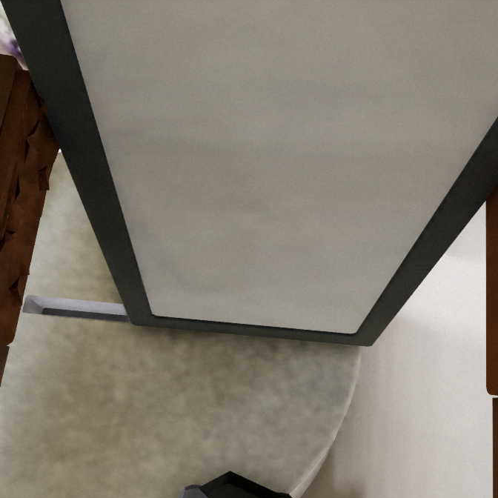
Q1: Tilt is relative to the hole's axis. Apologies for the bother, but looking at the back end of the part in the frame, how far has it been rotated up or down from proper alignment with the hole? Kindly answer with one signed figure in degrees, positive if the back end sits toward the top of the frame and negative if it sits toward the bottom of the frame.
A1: +9°
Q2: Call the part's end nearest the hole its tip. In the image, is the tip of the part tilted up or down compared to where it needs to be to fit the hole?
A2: down
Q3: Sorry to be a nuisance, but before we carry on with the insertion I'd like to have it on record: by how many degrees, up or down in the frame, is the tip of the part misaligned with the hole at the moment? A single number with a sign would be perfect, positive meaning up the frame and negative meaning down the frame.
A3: -9°
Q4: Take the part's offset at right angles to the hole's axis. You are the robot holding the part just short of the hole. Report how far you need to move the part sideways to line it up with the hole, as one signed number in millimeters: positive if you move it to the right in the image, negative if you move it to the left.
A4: -28.4 mm
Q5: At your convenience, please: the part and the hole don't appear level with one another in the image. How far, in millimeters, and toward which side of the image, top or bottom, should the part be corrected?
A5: Toward the top, 4.2 mm
